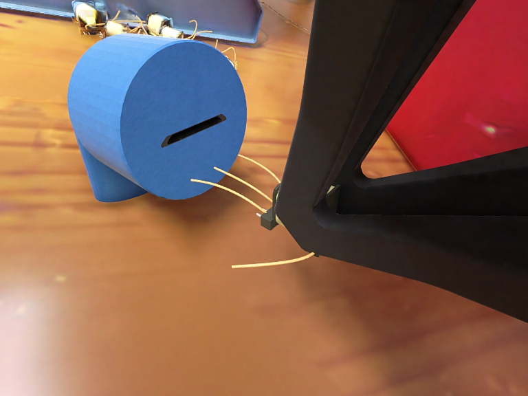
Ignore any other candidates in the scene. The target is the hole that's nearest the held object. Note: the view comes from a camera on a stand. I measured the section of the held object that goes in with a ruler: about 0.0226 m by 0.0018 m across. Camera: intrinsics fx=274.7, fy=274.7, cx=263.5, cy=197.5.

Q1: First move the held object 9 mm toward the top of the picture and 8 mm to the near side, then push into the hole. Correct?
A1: Yes. It's already straight, so go ahead.
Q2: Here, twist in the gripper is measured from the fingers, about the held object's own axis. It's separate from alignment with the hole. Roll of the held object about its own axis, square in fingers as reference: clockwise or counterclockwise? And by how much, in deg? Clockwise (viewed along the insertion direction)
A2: Clockwise, 1°
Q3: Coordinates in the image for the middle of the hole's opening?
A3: x=196, y=128
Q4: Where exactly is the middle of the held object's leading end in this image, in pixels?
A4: x=216, y=166
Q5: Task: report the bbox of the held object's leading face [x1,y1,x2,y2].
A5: [191, 153, 238, 180]
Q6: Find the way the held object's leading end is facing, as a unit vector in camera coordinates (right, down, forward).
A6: [-0.77, -0.38, 0.51]
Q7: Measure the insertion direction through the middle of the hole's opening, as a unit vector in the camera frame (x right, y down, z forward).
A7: [-0.78, -0.36, 0.51]
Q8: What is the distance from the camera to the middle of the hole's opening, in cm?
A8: 9.7 cm
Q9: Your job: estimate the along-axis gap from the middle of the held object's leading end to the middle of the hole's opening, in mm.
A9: 7 mm
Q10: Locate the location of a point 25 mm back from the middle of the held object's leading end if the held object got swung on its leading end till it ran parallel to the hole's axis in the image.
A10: x=273, y=191
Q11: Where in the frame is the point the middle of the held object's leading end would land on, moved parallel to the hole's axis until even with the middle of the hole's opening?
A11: x=203, y=160
